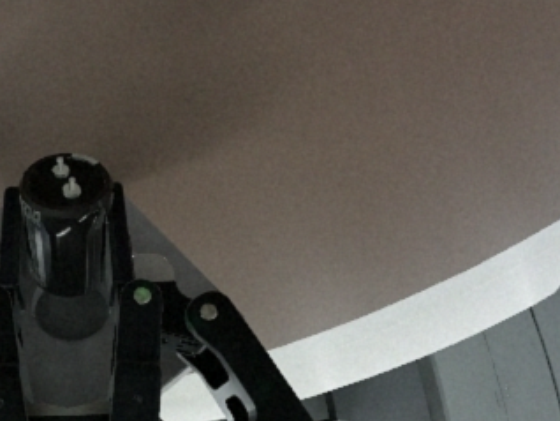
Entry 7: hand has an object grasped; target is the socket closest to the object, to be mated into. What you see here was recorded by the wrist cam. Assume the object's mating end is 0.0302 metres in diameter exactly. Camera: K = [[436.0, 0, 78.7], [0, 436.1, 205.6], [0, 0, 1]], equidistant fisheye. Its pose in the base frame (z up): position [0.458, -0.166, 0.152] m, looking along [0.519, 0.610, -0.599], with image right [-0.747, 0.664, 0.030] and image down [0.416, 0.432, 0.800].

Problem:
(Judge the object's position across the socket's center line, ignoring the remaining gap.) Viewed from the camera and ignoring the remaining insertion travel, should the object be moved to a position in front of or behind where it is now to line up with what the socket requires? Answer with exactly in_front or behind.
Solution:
in_front
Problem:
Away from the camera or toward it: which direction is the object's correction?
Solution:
Toward the camera.
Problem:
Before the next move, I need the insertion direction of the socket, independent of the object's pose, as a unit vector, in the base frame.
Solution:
[0.66, 0.75, 0.00]
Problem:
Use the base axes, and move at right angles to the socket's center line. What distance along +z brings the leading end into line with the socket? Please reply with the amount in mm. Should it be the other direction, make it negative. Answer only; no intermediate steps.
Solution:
11.0
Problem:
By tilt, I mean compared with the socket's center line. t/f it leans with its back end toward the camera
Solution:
false
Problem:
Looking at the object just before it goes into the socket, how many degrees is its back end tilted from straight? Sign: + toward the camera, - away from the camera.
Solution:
-9.1°
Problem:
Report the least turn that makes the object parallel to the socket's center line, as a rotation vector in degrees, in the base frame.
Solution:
[-7, 6, 0]
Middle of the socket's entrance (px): (71, 304)
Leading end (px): (68, 266)
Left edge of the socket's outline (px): (31, 305)
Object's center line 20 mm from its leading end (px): (67, 231)
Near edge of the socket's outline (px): (72, 341)
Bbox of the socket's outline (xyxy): [31, 269, 110, 341]
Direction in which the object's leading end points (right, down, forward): [0.00, 0.72, 0.70]
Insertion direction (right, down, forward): [0.00, 0.60, 0.80]
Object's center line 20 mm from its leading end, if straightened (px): (67, 238)
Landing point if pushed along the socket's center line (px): (69, 279)
